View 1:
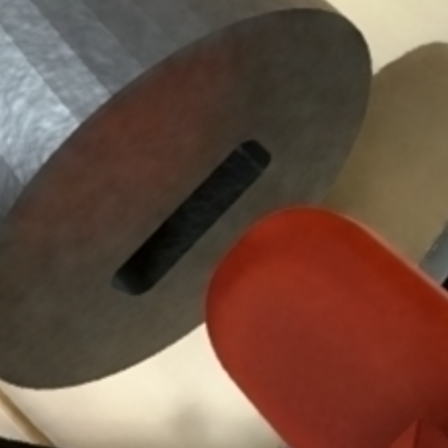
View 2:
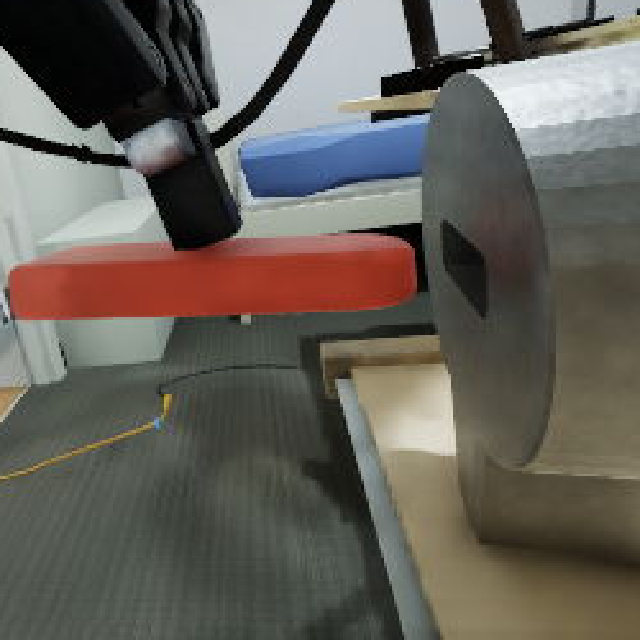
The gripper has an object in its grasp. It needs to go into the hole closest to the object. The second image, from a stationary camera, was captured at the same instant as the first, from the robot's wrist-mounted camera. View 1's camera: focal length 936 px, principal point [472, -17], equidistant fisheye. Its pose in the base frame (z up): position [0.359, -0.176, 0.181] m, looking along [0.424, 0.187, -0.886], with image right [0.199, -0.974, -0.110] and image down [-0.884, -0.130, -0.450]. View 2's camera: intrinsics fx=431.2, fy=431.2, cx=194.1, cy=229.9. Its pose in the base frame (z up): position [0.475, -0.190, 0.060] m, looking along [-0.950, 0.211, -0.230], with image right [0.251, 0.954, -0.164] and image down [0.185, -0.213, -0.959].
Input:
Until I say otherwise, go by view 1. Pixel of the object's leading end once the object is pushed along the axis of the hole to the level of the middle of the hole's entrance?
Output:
[203, 203]
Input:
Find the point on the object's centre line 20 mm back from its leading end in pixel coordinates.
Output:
[316, 319]
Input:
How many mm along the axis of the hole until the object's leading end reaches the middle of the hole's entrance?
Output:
12.7 mm
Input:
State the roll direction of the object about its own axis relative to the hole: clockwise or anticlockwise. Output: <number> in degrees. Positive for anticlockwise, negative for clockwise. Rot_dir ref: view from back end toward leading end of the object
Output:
8
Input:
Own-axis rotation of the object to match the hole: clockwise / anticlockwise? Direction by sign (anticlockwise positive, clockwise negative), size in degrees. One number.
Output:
-8
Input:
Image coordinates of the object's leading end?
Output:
[245, 247]
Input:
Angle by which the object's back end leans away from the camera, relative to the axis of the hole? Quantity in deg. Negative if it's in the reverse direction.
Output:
-1
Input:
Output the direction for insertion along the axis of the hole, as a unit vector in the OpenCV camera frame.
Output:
[-0.74, -0.56, 0.38]
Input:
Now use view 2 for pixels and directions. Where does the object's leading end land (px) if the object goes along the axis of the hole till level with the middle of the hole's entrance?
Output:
[465, 262]
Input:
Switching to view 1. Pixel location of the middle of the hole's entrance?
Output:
[192, 220]
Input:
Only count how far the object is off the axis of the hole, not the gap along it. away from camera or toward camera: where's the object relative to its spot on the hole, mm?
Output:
toward camera, 2.0 mm
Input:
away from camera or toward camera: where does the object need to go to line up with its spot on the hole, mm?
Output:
away from camera, 2.0 mm
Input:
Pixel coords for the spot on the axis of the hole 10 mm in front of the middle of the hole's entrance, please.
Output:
[224, 254]
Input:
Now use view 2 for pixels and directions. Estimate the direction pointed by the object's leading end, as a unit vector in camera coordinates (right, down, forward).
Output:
[0.95, -0.07, -0.30]
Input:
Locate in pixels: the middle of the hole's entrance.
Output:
[461, 262]
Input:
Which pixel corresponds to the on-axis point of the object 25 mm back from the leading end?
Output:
[319, 269]
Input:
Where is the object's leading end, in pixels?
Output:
[413, 265]
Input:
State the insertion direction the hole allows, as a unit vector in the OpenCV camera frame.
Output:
[0.95, -0.09, -0.30]
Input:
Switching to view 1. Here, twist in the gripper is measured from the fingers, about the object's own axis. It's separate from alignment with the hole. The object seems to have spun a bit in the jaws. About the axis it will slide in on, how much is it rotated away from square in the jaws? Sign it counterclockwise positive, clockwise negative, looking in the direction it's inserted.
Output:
2°
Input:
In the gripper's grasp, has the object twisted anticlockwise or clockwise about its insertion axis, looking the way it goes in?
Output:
Anticlockwise
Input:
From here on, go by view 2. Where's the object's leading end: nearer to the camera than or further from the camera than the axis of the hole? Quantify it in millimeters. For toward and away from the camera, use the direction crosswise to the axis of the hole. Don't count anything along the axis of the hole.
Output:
4.4 mm nearer
